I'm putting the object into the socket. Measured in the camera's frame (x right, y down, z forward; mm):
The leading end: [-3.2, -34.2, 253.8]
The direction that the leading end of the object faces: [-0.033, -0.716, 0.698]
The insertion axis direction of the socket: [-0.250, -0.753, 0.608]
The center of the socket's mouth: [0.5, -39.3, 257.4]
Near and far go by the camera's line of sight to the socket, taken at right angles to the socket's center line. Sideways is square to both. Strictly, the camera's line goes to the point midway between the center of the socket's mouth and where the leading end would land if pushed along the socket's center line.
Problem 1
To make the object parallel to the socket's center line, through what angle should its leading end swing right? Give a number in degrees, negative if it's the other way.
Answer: -11

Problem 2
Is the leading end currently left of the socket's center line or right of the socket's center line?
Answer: Left

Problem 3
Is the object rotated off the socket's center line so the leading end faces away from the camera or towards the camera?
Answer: Away
